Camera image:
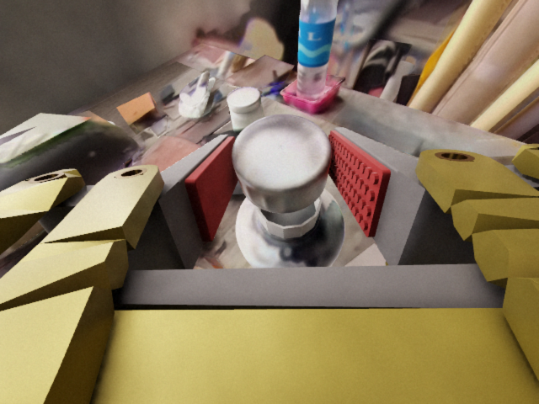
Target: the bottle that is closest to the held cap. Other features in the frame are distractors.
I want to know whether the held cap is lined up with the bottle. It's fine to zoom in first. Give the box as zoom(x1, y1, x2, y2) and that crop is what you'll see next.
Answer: zoom(220, 130, 370, 280)
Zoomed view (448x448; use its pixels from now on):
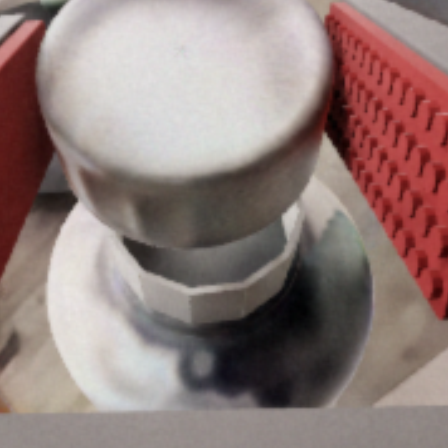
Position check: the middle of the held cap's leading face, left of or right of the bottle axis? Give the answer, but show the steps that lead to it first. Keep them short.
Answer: Bottom at (187, 133), bottle at (202, 203)
Gap along the axis ≈ 19.0 mm
Pushed straight on, it lands at (190, 189)
Its miss has a component of 12.1 px left
Scale that way ≈ 4.71 px/mm
Offset = 12.1 / 4.71 = 2.6 mm
=> Left
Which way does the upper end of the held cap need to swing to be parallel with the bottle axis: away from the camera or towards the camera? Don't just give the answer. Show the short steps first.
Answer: If it were straight, the held cap would be seen about 39° from end-on
It's seen about 35° from end-on
Its upper end leans 39 - 35 = 4° towards the camera, so its bottom points away from the camera
=> Away
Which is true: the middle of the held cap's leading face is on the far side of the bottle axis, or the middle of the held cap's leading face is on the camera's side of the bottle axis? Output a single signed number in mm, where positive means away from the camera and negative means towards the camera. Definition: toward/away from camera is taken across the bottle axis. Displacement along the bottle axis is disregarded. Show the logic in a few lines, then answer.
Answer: Bottom at (187, 133), bottle at (202, 203)
Gap along the axis ≈ 19.0 mm
Pushed straight on, it lands at (190, 189)
Its miss has a component of 14.4 px away from the camera
Scale that way ≈ 3.91 px/mm
Offset = 14.4 / 3.91 = 3.7 mm
=> 3.7
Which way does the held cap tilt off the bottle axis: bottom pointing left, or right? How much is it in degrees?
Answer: 1° left
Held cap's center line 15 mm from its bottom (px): (185, 81)
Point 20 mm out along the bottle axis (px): (201, 144)
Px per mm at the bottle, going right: 4.8
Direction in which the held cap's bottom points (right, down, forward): [0.08, 0.45, 0.89]
